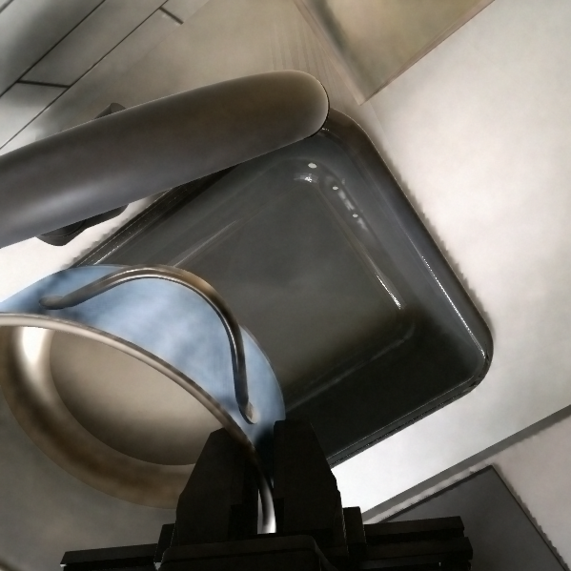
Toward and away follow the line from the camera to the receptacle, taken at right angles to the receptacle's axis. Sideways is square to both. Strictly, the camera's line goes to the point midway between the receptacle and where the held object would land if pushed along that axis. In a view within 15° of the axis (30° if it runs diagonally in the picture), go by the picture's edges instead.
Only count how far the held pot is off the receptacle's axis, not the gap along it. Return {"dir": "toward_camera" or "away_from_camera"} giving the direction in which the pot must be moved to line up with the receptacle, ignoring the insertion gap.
{"dir": "away_from_camera"}

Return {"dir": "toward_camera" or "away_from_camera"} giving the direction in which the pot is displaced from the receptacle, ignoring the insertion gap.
{"dir": "toward_camera"}

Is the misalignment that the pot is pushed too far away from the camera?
No

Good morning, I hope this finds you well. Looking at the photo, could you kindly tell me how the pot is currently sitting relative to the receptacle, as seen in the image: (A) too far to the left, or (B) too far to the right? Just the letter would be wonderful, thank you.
A

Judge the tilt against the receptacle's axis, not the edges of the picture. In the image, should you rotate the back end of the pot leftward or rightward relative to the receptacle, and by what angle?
Rightward, 1.6°

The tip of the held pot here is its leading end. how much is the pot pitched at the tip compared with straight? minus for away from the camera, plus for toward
+9.6°

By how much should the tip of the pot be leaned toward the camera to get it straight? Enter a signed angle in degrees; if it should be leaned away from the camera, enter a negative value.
-9.6°

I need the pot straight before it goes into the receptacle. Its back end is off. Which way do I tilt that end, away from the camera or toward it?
Toward the camera.
